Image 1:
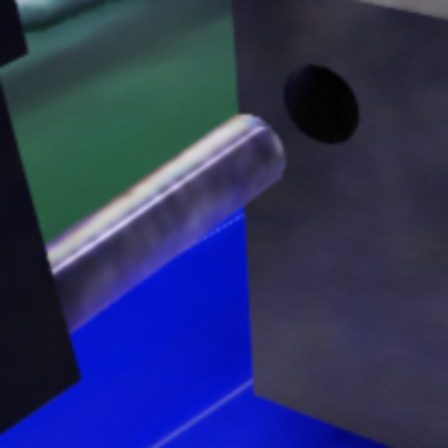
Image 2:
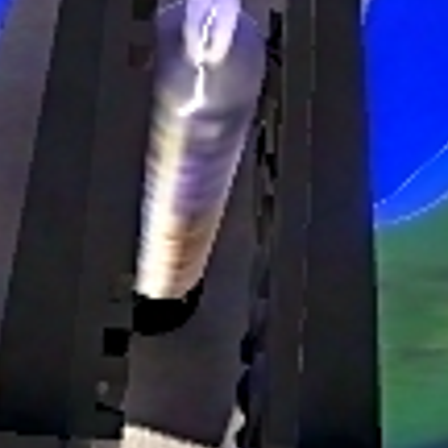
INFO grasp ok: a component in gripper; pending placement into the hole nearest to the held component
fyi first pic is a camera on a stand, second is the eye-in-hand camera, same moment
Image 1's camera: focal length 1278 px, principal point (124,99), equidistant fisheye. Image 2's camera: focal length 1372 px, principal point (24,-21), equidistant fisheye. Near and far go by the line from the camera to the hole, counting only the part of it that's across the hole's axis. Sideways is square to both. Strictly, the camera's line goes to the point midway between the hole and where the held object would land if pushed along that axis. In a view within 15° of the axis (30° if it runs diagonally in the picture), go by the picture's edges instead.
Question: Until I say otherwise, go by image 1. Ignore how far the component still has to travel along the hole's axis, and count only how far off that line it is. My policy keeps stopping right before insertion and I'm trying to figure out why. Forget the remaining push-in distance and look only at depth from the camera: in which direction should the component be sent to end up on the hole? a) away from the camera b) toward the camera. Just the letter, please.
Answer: b
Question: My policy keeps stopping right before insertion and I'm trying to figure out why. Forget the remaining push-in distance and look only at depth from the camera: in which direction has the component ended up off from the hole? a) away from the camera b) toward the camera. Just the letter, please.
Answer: a
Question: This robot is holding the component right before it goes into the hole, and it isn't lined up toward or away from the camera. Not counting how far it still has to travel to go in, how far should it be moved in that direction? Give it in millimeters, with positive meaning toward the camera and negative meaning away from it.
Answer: +1.6 mm
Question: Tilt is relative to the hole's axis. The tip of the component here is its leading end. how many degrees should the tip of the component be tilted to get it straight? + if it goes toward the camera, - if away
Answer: -6°
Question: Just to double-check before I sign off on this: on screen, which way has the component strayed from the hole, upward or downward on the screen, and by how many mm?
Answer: Upward, 1.3 mm
